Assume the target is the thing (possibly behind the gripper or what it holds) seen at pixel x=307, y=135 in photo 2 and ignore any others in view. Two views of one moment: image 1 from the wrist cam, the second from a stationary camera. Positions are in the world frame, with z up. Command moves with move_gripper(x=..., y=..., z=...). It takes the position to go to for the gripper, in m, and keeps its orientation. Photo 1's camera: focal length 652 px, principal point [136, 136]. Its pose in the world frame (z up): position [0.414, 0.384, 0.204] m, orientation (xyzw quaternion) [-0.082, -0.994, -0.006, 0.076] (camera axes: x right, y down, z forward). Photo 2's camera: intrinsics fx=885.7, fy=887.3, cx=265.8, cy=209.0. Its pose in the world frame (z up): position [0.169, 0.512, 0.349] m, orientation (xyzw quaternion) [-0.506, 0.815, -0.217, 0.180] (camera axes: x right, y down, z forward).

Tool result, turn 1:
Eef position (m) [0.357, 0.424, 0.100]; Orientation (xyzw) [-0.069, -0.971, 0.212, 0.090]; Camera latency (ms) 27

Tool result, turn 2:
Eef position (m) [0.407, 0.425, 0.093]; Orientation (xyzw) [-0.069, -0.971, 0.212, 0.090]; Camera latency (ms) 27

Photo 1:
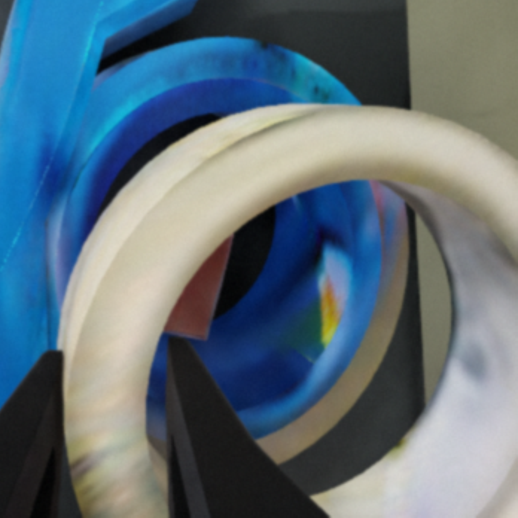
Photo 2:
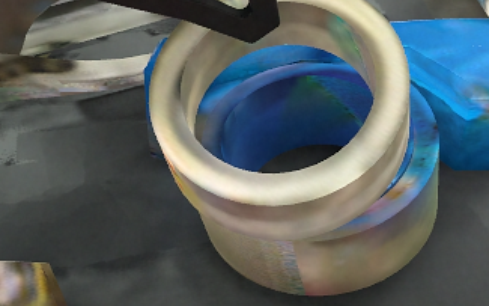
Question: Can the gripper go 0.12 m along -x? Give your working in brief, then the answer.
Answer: Now at [0.407, 0.425, 0.093]
Move by [-0.120, 0.000, 0.000]
x: 0.407 - 0.120 = 0.287
y: 0.425 + 0.000 = 0.425
z: 0.093 + 0.000 = 0.093
Final answer: move_gripper(x=0.287, y=0.425, z=0.093)

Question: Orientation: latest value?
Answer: [-0.069, -0.971, 0.212, 0.090]
